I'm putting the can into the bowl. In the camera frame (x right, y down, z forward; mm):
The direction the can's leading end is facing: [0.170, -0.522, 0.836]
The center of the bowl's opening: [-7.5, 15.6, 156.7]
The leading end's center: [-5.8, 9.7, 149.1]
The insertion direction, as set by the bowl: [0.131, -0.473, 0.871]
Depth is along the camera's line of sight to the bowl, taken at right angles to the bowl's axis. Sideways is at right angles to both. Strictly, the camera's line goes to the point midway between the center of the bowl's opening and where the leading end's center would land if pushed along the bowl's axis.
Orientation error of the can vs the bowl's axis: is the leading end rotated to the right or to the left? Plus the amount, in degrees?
1 deg right

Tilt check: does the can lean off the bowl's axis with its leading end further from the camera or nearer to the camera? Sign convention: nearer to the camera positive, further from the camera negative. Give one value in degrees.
4

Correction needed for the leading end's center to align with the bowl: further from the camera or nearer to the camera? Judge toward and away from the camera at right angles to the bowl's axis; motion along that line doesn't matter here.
further
